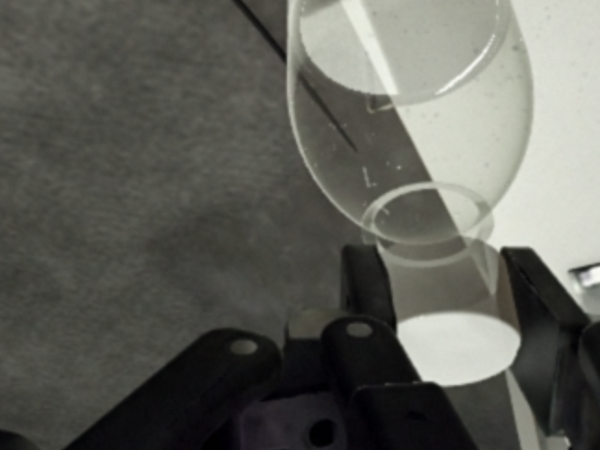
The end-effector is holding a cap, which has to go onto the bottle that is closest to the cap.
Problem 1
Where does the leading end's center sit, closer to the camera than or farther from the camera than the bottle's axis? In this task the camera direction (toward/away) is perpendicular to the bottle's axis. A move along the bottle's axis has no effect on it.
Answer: closer
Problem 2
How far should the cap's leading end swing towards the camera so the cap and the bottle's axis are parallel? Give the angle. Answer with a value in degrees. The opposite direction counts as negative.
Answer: -0.7
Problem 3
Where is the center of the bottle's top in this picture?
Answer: [427, 230]
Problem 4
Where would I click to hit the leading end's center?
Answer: [435, 276]
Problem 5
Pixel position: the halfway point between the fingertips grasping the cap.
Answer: [432, 285]
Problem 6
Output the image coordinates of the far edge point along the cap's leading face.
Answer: [440, 312]
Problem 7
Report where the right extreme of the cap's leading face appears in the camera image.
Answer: [507, 268]
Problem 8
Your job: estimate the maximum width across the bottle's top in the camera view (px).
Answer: 133 px
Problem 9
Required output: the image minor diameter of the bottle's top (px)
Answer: 80 px
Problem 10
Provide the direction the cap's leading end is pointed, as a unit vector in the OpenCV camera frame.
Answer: [0.03, -0.71, 0.70]
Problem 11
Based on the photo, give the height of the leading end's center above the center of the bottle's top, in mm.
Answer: 27 mm
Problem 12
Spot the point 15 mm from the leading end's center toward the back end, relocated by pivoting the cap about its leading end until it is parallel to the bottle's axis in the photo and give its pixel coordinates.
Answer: [444, 339]
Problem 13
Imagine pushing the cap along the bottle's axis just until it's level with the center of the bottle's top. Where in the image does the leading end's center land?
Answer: [421, 180]
